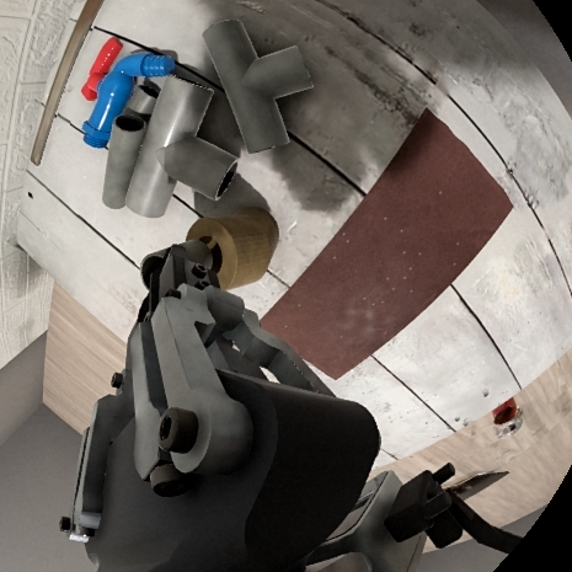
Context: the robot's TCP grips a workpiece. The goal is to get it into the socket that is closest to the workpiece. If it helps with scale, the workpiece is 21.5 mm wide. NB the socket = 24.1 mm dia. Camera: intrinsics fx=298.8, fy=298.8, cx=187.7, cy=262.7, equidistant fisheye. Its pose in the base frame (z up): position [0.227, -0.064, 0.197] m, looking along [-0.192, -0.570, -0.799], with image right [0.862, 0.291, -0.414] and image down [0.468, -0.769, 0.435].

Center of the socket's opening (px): (207, 256)
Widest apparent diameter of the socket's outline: 41 px
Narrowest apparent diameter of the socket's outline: 27 px
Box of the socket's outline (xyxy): [194, 235, 222, 276]
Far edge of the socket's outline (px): (195, 258)
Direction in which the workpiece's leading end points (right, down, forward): [0.50, -0.23, 0.84]
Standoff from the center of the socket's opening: 7 mm
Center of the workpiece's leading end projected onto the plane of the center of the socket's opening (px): (204, 256)

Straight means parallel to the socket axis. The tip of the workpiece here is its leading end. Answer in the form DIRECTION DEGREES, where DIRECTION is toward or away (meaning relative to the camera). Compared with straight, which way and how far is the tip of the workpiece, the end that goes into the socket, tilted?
away 20

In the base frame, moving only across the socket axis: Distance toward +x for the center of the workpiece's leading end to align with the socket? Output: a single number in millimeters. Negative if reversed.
2

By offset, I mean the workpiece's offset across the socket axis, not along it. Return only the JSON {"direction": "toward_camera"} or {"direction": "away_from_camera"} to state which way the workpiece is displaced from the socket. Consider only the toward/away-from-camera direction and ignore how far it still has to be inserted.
{"direction": "away_from_camera"}

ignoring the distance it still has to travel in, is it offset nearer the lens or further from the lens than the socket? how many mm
further from the lens, 3 mm

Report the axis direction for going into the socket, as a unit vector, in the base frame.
[0.49, 0.00, -0.87]

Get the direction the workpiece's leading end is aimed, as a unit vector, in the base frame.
[0.16, -0.15, -0.97]

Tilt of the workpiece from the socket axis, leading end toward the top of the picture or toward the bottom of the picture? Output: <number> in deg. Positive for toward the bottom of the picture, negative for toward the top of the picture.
-7

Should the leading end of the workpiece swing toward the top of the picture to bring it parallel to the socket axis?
No
